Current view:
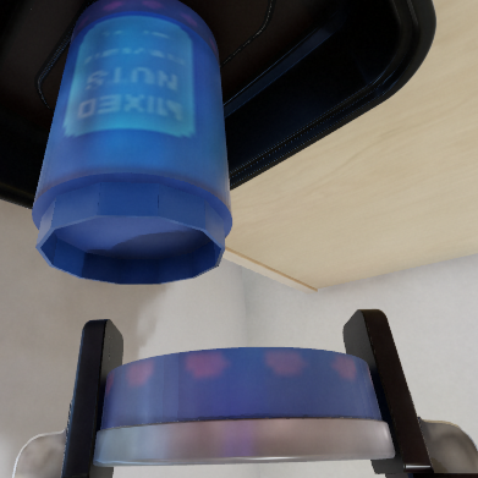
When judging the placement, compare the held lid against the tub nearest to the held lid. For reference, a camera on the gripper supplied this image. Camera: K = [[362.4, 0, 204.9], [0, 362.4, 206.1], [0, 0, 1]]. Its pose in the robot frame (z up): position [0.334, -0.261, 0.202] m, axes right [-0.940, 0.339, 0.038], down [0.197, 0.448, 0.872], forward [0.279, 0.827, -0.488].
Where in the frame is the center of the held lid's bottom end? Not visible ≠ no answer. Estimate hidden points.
[235, 378]

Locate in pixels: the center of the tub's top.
[134, 258]

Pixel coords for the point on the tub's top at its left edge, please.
[41, 259]

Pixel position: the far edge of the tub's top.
[142, 285]

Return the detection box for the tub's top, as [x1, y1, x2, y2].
[37, 216, 223, 285]

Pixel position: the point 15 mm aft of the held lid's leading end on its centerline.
[239, 439]

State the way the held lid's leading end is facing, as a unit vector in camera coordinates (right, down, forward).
[-0.02, -0.82, 0.57]

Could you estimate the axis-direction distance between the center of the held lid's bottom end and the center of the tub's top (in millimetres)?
41.5 mm

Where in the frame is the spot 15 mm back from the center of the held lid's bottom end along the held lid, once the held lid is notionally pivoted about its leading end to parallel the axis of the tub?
[239, 438]

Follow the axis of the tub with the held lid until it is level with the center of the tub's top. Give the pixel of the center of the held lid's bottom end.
[226, 246]

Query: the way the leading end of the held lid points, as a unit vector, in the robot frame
[0.02, 0.09, -1.00]

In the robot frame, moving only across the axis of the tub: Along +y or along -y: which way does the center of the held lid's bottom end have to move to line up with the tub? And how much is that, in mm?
-y, 4.0 mm

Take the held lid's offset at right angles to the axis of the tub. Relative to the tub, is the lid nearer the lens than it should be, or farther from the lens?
Nearer

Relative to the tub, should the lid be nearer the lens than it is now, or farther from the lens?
Farther

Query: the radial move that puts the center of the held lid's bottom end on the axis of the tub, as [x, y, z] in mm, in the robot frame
[33.6, -4.0, 0.0]

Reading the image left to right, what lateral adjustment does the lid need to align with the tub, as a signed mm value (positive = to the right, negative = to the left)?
-32.5 mm

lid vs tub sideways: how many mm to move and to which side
32.5 mm, left

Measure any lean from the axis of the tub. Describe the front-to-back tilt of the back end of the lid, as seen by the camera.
Leaning toward the camera

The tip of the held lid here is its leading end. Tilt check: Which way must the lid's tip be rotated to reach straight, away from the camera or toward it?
The tip must be rotated 5° toward the camera.
